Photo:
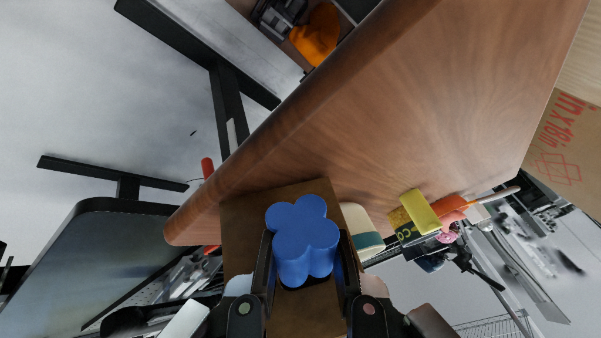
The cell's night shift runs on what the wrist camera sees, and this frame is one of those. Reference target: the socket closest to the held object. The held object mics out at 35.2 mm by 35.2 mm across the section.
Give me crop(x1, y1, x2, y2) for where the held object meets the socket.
crop(200, 188, 350, 338)
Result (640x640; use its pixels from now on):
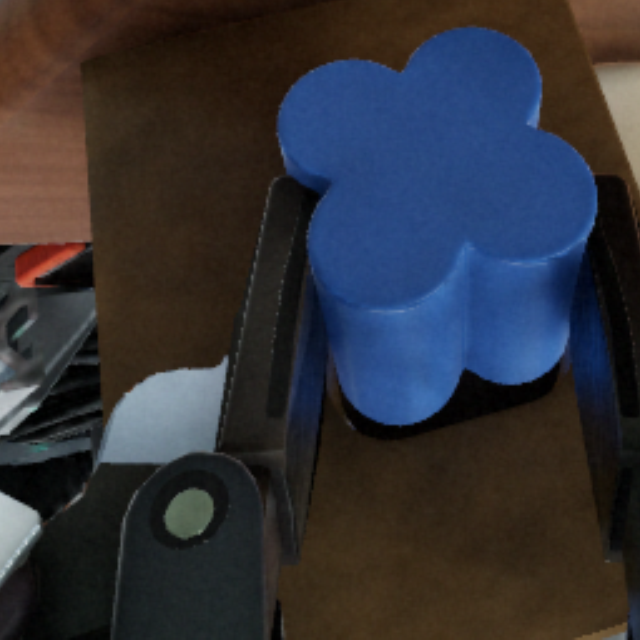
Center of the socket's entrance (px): x=435, y=285
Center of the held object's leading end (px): x=435, y=286
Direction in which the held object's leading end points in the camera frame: [0.02, 0.70, 0.71]
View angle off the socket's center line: 11°

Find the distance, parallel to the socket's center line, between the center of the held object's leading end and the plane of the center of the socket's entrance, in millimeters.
Unclear when looking along the axis: probably 0 to 15 mm. A side view would help.
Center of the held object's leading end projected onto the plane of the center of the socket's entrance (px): x=436, y=298
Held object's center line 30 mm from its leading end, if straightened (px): x=433, y=240

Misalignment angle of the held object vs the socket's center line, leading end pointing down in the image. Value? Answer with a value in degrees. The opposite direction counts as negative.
+13

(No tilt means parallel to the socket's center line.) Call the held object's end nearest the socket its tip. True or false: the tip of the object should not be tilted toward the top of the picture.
False

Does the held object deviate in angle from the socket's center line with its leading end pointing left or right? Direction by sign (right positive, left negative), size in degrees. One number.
0

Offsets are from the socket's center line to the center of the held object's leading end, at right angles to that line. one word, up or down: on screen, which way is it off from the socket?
down

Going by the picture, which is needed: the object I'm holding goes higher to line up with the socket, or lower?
higher

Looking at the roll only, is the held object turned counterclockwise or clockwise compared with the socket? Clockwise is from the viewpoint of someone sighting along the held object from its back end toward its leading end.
Counterclockwise
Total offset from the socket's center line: 1.9 mm
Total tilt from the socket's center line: 13°
